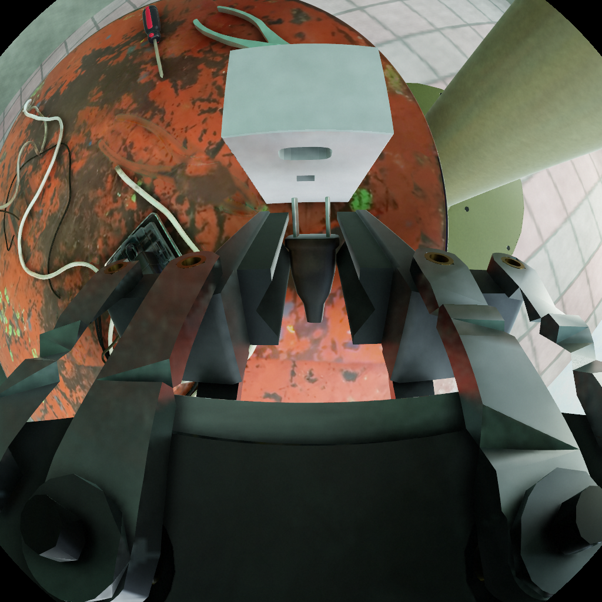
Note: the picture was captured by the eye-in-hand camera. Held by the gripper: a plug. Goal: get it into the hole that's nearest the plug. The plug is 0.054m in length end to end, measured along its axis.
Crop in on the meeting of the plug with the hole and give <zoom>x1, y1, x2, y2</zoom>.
<zoom>170, 110, 500, 440</zoom>
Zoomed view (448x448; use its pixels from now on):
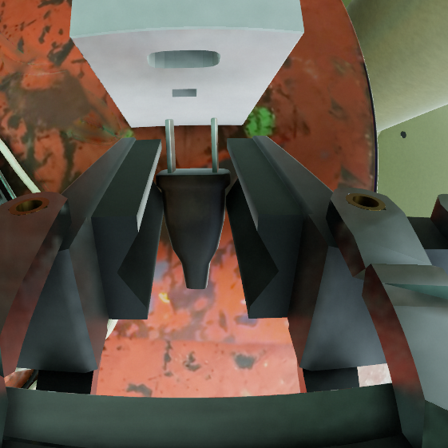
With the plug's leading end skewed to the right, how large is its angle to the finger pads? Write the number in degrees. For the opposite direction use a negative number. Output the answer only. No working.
-1
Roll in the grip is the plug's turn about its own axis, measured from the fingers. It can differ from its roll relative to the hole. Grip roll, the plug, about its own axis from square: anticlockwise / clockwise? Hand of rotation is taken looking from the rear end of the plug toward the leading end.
Anticlockwise
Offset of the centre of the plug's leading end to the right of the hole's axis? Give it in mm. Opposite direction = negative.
1.8
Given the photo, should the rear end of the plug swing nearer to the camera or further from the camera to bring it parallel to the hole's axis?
Nearer
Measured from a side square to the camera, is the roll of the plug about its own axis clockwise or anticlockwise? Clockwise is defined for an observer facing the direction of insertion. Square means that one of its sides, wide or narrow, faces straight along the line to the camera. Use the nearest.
Anticlockwise
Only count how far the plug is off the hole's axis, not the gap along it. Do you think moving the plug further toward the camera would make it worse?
Yes
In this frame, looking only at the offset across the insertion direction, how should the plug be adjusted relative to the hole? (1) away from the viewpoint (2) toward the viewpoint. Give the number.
1
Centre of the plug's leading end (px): (191, 118)
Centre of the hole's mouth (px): (183, 59)
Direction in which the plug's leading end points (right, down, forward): [-0.04, -0.92, -0.38]
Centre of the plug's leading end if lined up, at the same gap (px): (185, 121)
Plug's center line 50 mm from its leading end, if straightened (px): (195, 288)
